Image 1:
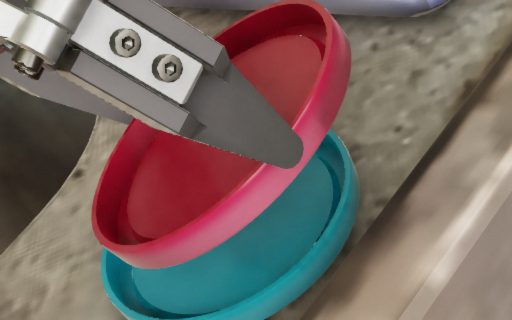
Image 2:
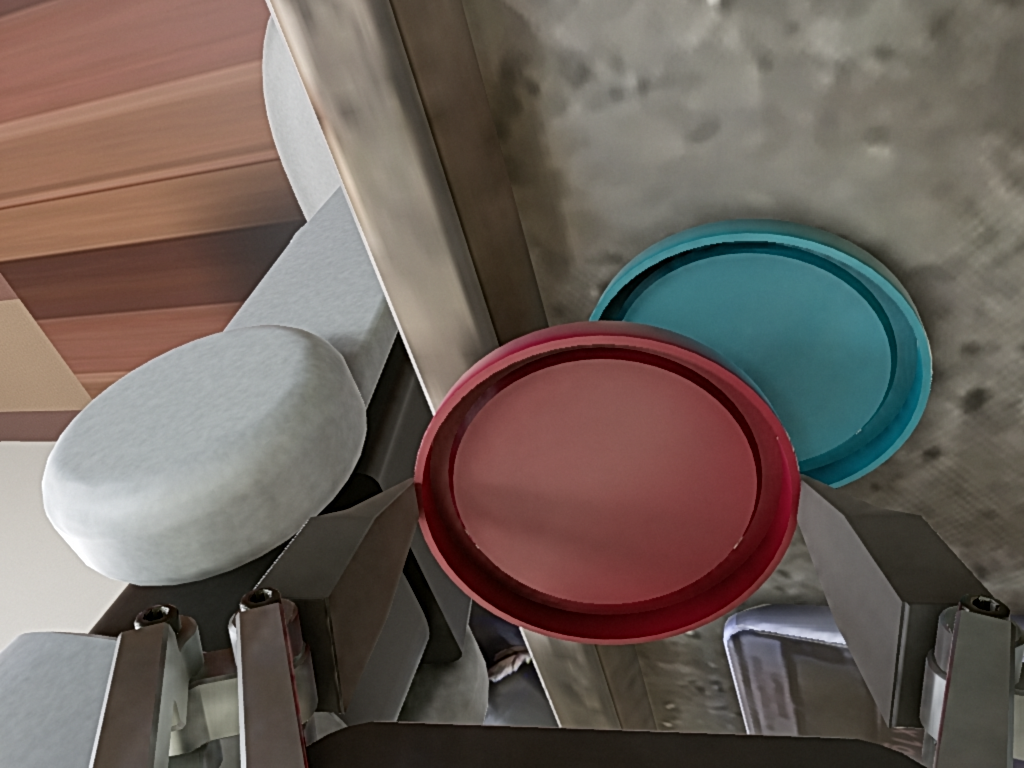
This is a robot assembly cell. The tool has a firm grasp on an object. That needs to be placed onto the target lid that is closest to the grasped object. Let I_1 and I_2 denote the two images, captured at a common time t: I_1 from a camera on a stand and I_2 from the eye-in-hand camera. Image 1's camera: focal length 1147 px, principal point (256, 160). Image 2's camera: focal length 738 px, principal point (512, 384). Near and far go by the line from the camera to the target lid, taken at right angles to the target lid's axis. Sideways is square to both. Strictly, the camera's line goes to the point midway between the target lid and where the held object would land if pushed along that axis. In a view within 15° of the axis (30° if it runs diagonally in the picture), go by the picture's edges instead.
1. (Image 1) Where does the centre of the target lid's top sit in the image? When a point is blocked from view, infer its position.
(221, 212)
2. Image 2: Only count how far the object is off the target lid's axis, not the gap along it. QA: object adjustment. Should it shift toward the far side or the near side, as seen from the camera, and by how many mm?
Near side, 7.0 mm
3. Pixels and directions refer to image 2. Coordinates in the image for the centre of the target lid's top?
(743, 384)
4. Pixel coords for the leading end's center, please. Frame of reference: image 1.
(229, 141)
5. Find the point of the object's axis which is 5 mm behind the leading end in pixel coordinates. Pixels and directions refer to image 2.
(601, 497)
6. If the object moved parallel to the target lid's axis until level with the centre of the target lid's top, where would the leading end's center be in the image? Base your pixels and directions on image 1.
(288, 233)
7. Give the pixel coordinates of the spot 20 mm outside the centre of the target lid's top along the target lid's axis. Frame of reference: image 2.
(738, 438)
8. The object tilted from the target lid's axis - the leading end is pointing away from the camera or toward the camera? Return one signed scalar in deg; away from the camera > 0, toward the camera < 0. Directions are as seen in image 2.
11
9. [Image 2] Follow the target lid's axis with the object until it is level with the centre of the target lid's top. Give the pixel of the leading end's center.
(629, 385)
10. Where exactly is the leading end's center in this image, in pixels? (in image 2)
(601, 484)
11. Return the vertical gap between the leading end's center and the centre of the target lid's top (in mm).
36.0
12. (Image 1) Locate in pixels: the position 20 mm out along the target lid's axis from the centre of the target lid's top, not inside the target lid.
(189, 164)
